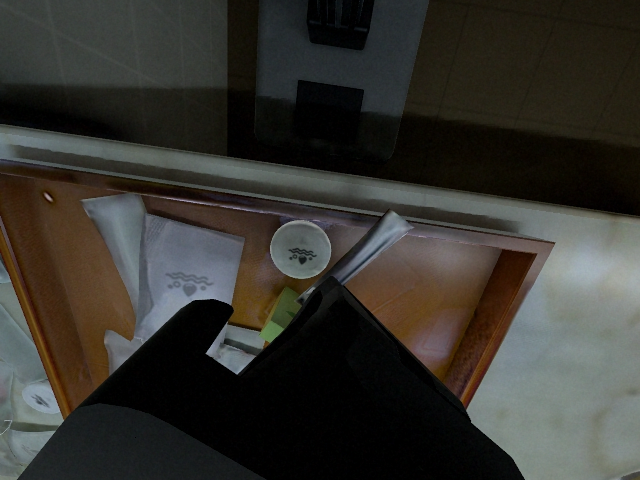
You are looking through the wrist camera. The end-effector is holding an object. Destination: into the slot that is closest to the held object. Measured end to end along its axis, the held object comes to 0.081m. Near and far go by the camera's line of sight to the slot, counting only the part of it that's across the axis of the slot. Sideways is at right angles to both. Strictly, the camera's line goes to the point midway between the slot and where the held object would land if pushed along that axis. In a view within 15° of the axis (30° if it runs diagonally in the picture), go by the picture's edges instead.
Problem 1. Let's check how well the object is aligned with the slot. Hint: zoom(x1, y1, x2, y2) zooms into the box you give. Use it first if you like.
zoom(240, 220, 370, 350)
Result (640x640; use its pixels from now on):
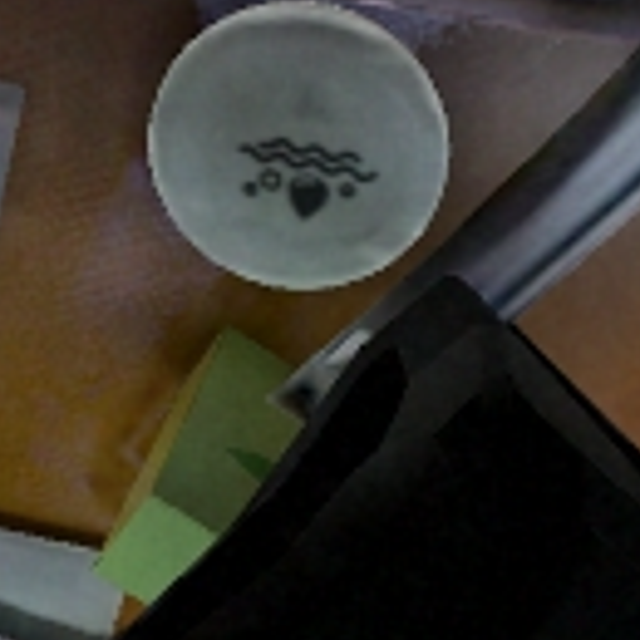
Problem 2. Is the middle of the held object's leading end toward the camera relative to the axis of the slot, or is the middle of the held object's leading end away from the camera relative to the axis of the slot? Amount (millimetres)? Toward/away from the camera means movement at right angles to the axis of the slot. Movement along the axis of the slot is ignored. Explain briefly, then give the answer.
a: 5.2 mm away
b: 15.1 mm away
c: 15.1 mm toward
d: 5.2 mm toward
Leading end at [315, 435], slot at [280, 478]
Gap along the axis ≈ 12.2 mm
Pushed straight in, it lands at [264, 498]
Its miss has a component of 24.6 px toward the camera
Scale that way ≈ 4.7 px/mm
Offset = 24.6 / 4.7 = 5.2 mm
So: d
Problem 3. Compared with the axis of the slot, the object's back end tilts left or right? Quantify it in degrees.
7 degrees right
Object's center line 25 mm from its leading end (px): [442, 317]
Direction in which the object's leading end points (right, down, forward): [-0.65, 0.68, 0.34]
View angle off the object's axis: 54 degrees
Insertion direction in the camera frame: [-0.57, 0.77, 0.28]
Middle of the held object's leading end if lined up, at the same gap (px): [328, 417]
